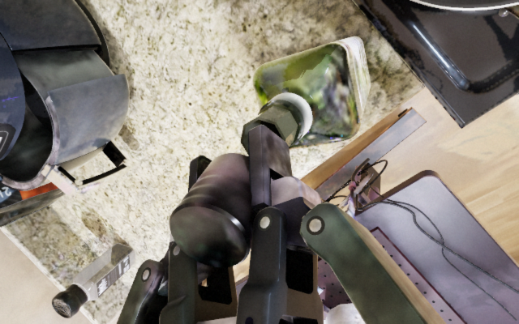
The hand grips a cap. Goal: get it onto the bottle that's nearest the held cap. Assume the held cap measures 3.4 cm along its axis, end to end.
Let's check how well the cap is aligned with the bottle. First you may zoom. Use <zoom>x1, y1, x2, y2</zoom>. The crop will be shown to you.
<zoom>180, 100, 350, 270</zoom>
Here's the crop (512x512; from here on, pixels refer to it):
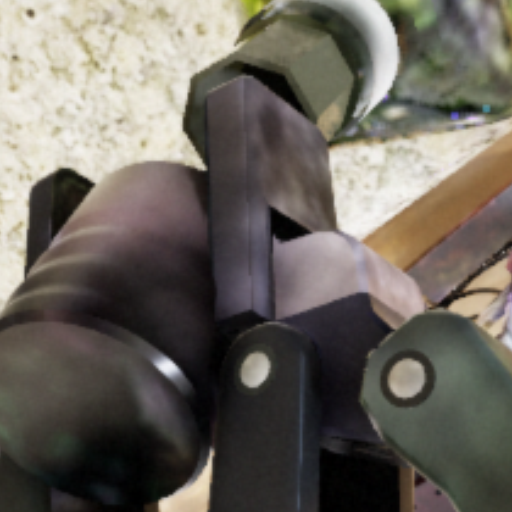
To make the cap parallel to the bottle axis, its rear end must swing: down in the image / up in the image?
Up
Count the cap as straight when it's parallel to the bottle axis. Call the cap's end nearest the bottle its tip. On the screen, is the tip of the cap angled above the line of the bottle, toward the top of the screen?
Yes
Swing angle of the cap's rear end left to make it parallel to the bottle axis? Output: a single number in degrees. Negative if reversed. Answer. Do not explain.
+5
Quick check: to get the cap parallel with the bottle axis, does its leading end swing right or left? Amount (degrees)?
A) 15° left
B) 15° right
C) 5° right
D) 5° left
C
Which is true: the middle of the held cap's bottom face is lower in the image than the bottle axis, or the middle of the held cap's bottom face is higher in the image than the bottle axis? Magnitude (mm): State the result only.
Lower, 8.8 mm
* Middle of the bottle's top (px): (247, 122)
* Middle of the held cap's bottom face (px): (177, 252)
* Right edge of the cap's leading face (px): (280, 264)
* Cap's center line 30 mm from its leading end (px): (97, 393)
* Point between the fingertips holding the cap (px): (176, 158)
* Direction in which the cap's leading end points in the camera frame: [0.27, -0.51, 0.82]
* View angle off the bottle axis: 27°
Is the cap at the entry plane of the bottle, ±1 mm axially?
No
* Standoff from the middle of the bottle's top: 33.8 mm
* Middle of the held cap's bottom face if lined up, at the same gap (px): (167, 196)
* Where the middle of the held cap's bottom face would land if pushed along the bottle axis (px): (254, 170)
